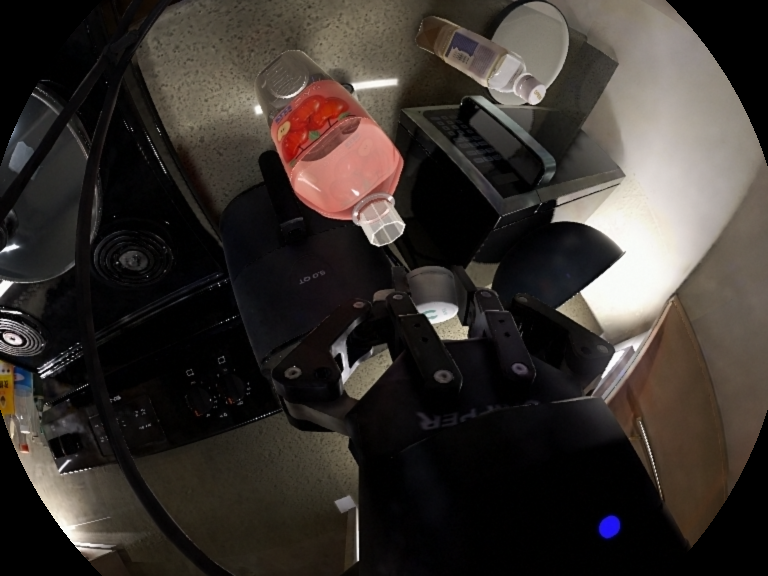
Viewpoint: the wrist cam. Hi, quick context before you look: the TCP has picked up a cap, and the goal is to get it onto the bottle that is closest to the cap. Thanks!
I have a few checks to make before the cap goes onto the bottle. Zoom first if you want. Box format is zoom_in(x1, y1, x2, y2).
zoom_in(330, 210, 480, 360)
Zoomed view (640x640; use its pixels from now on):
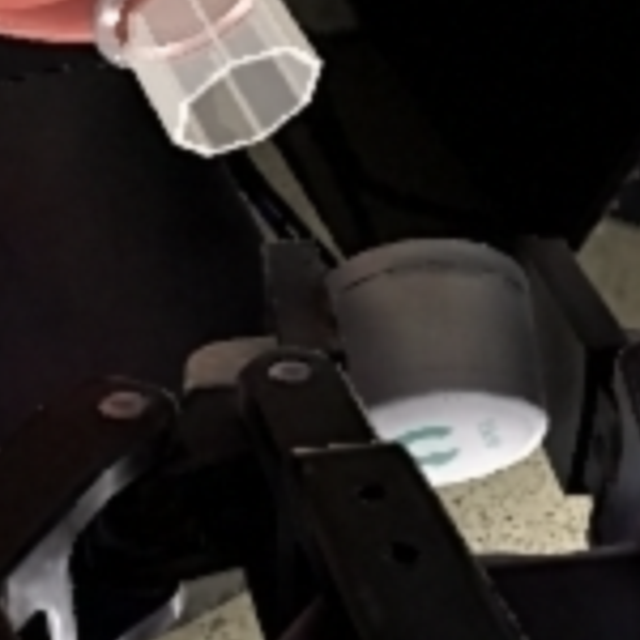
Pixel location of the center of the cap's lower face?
[420, 298]
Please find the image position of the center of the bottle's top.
[248, 102]
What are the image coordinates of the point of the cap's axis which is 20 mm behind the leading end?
[437, 423]
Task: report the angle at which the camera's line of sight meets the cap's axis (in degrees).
58°
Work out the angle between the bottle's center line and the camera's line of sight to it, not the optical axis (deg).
61°
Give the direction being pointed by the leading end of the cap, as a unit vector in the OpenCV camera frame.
[-0.04, -0.86, 0.51]
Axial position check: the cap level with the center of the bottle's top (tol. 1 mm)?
no
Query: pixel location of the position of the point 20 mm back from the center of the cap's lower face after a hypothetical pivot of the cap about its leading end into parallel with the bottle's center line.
[490, 416]
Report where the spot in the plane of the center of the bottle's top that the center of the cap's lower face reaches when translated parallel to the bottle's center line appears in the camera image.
[287, 83]
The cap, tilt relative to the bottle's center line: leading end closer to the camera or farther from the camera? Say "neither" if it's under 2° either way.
farther
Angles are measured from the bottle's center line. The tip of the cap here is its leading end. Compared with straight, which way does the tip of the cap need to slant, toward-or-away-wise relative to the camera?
Toward the camera
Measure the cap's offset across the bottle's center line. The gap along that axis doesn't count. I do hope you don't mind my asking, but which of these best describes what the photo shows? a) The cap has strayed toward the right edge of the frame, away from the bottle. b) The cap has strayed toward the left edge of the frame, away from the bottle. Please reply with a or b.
a
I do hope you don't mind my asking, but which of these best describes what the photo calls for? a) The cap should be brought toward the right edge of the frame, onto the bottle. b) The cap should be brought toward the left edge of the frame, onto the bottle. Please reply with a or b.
b
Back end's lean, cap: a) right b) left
b
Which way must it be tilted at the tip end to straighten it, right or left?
left
